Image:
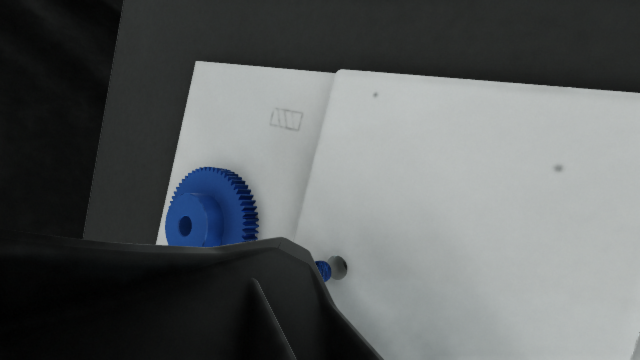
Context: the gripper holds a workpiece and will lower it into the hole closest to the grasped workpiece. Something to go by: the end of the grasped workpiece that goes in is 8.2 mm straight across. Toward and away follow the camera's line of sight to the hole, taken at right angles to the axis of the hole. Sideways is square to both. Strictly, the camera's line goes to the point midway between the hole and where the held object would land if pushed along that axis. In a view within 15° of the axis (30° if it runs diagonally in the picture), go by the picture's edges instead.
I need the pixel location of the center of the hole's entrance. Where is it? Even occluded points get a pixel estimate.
(336, 267)

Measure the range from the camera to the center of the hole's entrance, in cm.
12.8 cm

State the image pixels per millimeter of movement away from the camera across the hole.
2.2

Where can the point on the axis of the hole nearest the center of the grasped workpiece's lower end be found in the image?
(329, 269)

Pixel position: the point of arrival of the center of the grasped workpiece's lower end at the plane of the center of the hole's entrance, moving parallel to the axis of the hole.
(328, 269)

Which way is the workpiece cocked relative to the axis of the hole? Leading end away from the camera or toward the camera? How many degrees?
4.7° away

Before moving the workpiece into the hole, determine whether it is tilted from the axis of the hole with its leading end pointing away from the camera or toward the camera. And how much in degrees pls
4.7° away

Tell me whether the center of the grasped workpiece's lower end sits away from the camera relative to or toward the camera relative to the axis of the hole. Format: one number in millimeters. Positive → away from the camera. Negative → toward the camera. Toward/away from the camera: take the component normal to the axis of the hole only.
+3.6

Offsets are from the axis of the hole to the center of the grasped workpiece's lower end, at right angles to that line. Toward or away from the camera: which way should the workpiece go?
Toward the camera

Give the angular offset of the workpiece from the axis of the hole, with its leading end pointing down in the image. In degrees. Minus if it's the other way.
+2.3
